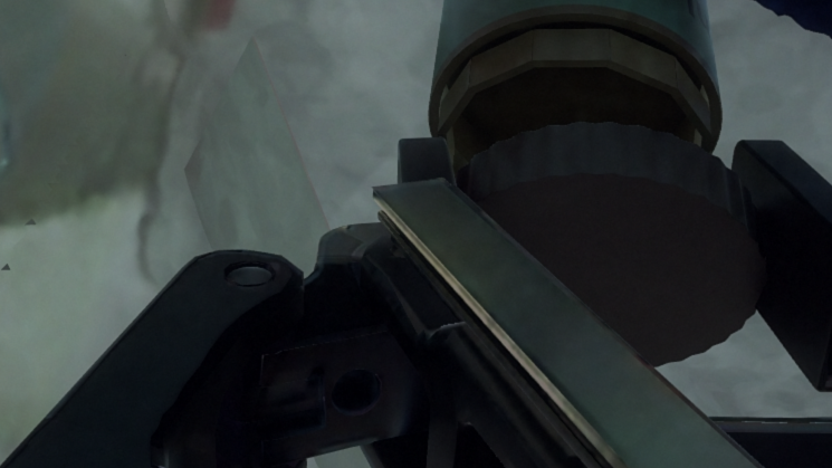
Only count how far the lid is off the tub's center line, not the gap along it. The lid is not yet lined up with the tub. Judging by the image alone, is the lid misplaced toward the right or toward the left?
Toward the right
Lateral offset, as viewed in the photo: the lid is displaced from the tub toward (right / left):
Right
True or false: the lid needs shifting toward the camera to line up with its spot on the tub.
True
